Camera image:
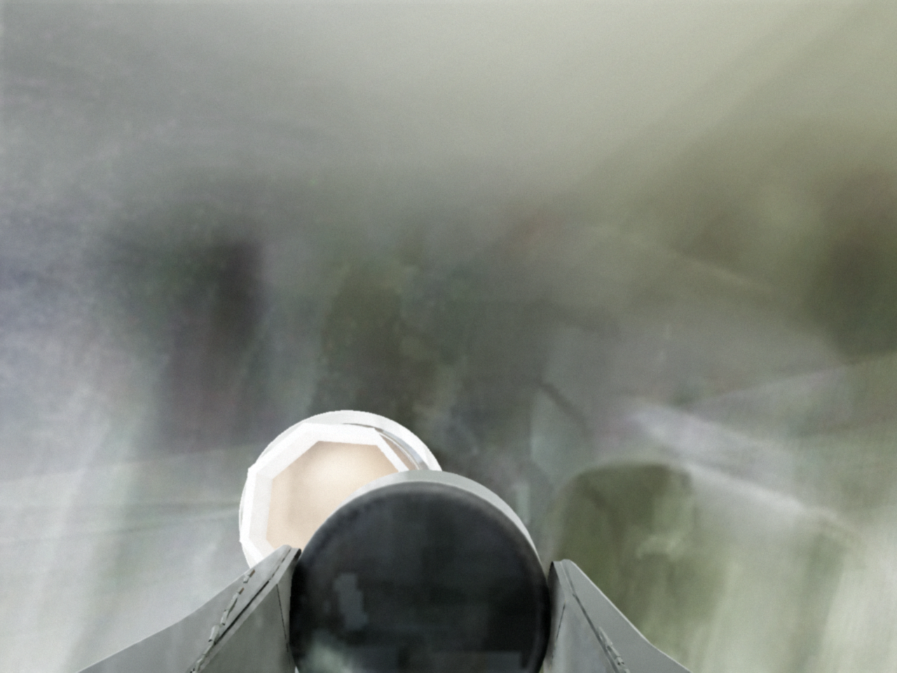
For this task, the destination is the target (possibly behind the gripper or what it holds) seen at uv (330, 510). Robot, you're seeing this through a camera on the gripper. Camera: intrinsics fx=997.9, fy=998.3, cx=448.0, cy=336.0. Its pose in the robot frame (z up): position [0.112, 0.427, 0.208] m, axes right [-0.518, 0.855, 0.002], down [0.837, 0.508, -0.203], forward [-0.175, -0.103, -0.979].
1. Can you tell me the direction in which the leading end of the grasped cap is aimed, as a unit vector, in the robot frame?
[-0.14, -0.07, -0.99]
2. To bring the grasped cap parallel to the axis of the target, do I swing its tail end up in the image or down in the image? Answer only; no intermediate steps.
Up
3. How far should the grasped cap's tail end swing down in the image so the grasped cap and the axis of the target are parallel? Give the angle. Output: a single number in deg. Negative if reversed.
-9
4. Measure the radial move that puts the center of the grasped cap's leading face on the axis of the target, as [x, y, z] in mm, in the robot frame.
[-2.3, -19.9, 0.0]
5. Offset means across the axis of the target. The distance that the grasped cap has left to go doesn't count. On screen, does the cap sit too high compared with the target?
No
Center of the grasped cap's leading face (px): [423, 589]
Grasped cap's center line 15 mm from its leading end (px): [419, 610]
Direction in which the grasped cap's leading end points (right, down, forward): [0.01, 0.05, 1.00]
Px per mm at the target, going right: 6.0
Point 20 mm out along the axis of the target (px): [315, 506]
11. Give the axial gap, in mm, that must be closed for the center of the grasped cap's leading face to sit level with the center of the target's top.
Unclear from nearly end-on: about 2 to 20 mm. A side view would help.
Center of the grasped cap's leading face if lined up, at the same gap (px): [322, 508]
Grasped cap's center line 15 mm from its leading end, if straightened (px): [420, 594]
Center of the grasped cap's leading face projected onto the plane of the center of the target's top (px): [424, 586]
